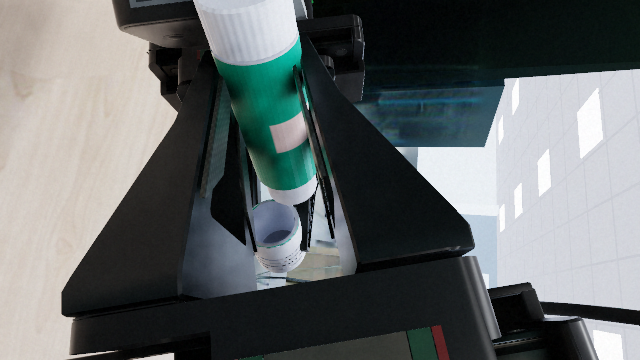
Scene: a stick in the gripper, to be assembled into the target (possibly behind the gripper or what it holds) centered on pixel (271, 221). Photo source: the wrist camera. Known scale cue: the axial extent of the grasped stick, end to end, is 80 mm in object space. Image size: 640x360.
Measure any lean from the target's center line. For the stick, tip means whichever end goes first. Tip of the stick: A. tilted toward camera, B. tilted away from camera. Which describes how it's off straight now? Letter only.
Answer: A
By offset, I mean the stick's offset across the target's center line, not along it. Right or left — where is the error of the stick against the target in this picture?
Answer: Right
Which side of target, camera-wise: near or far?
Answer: Far.
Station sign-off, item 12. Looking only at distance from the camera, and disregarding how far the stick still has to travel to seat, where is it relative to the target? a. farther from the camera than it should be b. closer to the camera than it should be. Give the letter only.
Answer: a
